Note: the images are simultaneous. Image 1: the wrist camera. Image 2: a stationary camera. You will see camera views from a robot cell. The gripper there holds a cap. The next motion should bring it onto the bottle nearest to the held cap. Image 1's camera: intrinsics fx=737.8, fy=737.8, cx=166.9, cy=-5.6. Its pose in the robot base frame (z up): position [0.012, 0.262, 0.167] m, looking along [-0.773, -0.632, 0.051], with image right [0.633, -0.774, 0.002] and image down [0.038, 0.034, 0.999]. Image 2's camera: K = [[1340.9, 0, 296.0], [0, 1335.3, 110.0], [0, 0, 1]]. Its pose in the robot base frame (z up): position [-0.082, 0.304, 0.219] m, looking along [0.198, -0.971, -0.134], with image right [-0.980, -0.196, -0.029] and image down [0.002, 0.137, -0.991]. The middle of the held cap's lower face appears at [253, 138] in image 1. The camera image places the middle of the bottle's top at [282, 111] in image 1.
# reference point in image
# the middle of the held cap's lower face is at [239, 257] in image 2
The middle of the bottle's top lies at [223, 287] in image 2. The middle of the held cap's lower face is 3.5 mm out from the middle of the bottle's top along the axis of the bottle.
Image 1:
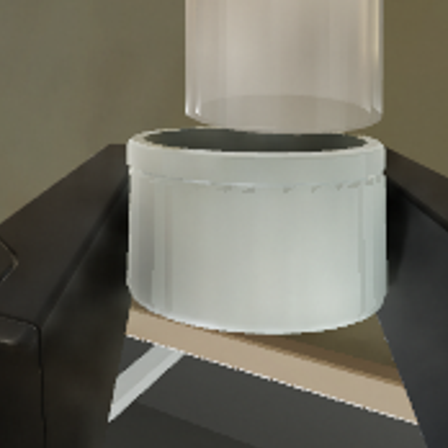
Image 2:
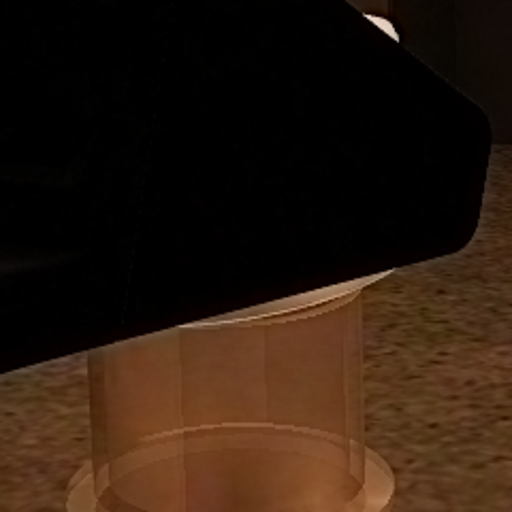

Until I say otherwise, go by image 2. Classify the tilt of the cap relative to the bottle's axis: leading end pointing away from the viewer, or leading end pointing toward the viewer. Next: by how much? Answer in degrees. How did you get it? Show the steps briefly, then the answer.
If it were straight, the cap would be seen about 76° from end-on
It's seen about 73° from end-on
Its rear end leans 76 - 73 = 3° toward the viewer, so its leading end points away from the viewer
=> away, 3 degrees

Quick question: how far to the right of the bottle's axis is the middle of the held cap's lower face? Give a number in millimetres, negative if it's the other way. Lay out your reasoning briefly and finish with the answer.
Leading end at [239, 257], bottle at [223, 287]
Gap along the axis ≈ 3.5 mm
Pushed straight on, it lands at [240, 297]
Its miss has a component of 16.3 px to the right
Scale that way ≈ 11.29 px/mm
Offset = 16.3 / 11.29 = 1.4 mm
=> 1.4

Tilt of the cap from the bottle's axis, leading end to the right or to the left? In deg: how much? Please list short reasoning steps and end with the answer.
Leading end at [239, 257]
10 mm back along its center line: [221, 147]
If it were straight, that would be at [235, 145]
The difference has a component of 13.7 px to the left
At about 11.66 px/mm, that's 13.7 / 11.66 = 1.2 mm
Its rear end leans asin(1.2 / 10) = 7° that way, so its leading end points to the right
=> right, 7 degrees

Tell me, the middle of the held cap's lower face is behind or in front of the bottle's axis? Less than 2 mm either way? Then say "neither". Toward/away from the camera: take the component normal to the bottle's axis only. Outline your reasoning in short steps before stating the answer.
Image 2: leading end at [239, 257], bottle at [223, 287]
Image 1: leading end at [253, 138], bottle at [282, 111]
Let g be the gap along the axis, d the offset away from image 2's camera, and s the offset to the right in image 2
s ≈ 1.4 mm
In image 2 it looks 2.5 mm out along the axis: 0.97 g + 0.26 d = 2.5
In image 1 it looks -3.6 mm across the axis (right is positive): 0.83 d - 0.55 s = -3.6
Solving: g = 3.5 mm, d = -3.4 mm
=> in front
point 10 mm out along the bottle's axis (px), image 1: [281, 187]
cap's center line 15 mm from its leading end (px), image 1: [253, 257]
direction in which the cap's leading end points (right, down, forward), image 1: [0.01, -1.00, 0.08]
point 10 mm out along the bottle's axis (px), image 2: [219, 178]
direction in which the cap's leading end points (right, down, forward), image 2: [0.14, 0.97, 0.20]
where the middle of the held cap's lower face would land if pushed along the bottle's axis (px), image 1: [253, 111]

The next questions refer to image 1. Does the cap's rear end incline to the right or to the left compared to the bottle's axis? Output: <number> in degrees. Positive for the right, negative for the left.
1
